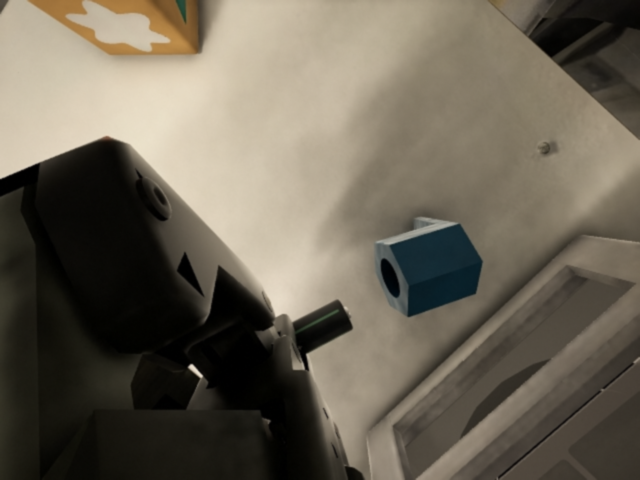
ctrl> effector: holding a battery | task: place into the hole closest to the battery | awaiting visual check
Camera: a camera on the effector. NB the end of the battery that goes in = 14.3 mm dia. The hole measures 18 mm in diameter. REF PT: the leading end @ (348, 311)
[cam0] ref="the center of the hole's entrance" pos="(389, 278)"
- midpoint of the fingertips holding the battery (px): (275, 347)
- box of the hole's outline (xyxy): [380, 258, 399, 297]
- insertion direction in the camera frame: [0.95, -0.28, 0.16]
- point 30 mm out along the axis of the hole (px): (324, 299)
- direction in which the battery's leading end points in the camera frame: [0.90, -0.44, 0.07]
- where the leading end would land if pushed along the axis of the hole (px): (396, 295)

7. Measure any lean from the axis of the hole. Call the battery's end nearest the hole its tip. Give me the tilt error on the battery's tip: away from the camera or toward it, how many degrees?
Toward the camera, 7°

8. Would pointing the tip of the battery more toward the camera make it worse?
Yes

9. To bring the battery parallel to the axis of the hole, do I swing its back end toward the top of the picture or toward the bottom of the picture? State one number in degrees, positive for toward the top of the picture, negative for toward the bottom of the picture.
+8
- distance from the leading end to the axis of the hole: 8.1 mm
